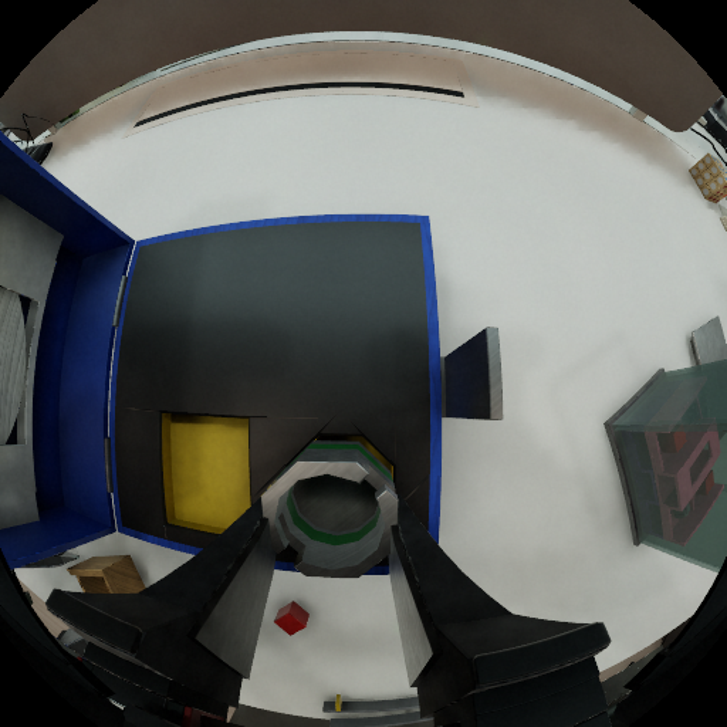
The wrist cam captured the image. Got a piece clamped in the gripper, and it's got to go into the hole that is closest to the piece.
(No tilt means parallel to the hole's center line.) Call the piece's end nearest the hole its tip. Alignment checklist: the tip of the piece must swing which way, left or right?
right

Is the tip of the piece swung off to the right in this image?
No.

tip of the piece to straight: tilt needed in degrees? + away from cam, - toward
+6°

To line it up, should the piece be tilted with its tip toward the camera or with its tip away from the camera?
Tilt it 6° with its tip away from the camera.
